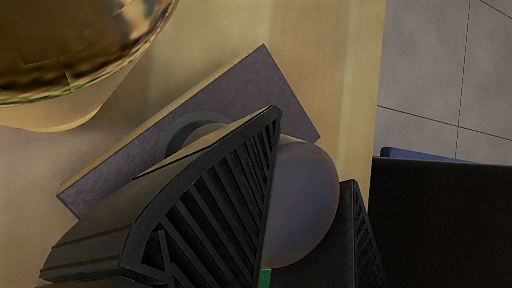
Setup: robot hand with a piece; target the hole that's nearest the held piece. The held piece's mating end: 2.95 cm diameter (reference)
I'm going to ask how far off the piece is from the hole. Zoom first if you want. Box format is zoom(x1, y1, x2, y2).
zoom(130, 70, 340, 280)
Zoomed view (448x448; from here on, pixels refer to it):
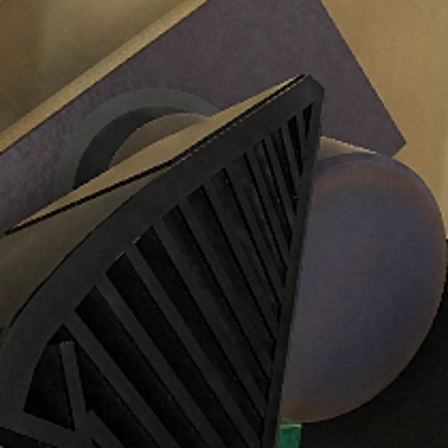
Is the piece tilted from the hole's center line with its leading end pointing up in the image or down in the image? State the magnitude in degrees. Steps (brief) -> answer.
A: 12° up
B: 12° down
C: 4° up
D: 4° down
Leading end at (179, 192)
30 mm back along its center line: (276, 254)
If it were straight, that would be at (263, 205)
The difference has a component of 46.9 px down in the image
At about 7.79 px/mm, that's 46.9 / 7.79 = 6.0 mm
Its tail end leans asin(6.0 / 30) = 12° that way, so its leading end points up in the image
So: A
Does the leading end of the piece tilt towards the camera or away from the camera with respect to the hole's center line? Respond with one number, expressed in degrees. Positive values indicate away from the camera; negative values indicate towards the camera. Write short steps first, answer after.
Leading end at (179, 192)
30 mm back along its center line: (276, 254)
If it were straight, that would be at (263, 205)
The difference has a component of 23.5 px away from the camera
At about 6.79 px/mm, that's 23.5 / 6.79 = 3.5 mm
Its tail end leans asin(3.5 / 30) = 7° that way, so its leading end points towards the camera
So: -7
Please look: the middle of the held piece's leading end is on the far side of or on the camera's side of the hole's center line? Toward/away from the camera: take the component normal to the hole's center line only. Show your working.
Leading end at (179, 192), hole at (162, 195)
Gap along the axis ≈ 14.4 mm
Pushed straight in, it lands at (150, 187)
Its miss has a component of 12.8 px towards the camera
Scale that way ≈ 5.22 px/mm
Offset = 12.8 / 5.22 = 2.5 mm
So: camera's side
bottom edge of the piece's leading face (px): (157, 268)
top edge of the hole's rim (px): (177, 107)
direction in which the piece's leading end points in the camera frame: [-0.52, -0.23, 0.82]
